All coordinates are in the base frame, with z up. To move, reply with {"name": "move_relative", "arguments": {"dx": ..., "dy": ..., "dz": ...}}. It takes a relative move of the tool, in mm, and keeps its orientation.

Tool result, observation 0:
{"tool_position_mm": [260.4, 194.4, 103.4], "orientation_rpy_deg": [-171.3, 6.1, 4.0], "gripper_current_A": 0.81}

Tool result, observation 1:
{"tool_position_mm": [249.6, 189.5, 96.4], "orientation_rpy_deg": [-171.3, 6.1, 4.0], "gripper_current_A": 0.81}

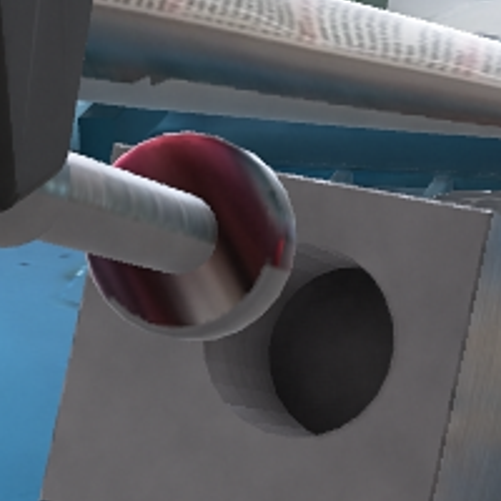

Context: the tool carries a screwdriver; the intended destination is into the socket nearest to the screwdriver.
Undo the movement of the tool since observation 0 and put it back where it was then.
{"name": "move_relative", "arguments": {"dx": 10.8, "dy": 4.9, "dz": 7.0}}
